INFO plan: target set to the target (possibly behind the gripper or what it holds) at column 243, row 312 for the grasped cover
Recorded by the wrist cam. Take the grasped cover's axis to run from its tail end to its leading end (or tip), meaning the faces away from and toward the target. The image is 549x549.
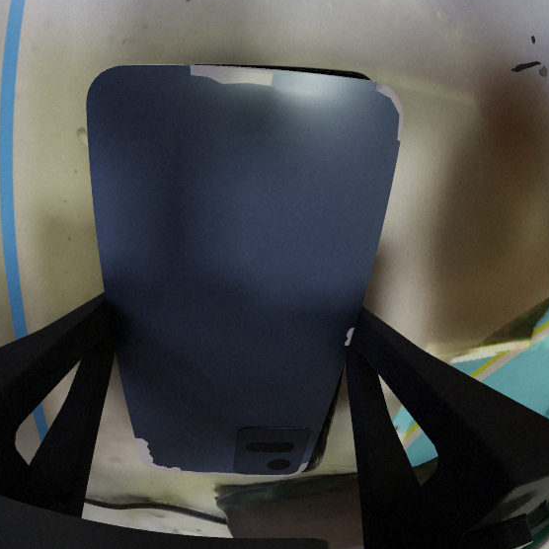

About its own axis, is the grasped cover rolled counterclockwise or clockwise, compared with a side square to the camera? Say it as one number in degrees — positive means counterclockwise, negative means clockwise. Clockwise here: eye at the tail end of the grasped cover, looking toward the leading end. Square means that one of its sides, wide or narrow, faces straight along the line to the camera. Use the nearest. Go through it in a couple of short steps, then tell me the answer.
Across its leading end, its midline runs from (113, 338) to (347, 350)
Square to the camera, that would run from (114, 340) to (347, 349)
So it's rolled about 1° clockwise
=> -1
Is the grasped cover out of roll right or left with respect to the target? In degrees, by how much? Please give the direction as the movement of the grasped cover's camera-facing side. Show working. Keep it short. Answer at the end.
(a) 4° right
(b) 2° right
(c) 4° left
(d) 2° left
Across its leading end, its midline runs from (113, 338) to (347, 350)
Matched to the target, that would run from (114, 341) to (347, 348)
So it's rolled about 2° right
=> b
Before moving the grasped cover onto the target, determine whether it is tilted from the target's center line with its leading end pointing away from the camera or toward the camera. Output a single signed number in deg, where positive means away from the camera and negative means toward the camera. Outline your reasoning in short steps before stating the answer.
Leading end at (230, 348)
10 mm back along its center line: (229, 373)
If it were straight, that would be at (225, 367)
The difference has a component of 4.7 px away from the camera
At about 2.8 px/mm, that's 4.7 / 2.8 = 1.7 mm
Its tail end leans asin(1.7 / 10) = 10° that way, so its leading end points toward the camera
=> -10
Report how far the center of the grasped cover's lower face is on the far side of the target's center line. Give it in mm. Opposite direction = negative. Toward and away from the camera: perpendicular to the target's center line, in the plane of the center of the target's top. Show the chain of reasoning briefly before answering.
Leading end at (230, 348), target at (243, 312)
Gap along the axis ≈ 23.6 mm
Pushed straight on, it lands at (241, 313)
Its miss has a component of 1.5 px away from the camera
Scale that way ≈ 2.47 px/mm
Offset = 1.5 / 2.47 = 0.6 mm
=> 0.6
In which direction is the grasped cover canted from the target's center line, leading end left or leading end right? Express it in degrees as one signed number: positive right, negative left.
-10
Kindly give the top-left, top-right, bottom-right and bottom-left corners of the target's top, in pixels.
(135, 64), (382, 73), (320, 472), (153, 451)
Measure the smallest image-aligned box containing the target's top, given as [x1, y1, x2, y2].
[135, 64, 382, 472]
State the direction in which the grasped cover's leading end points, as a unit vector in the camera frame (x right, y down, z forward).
[0.00, -0.44, 0.90]
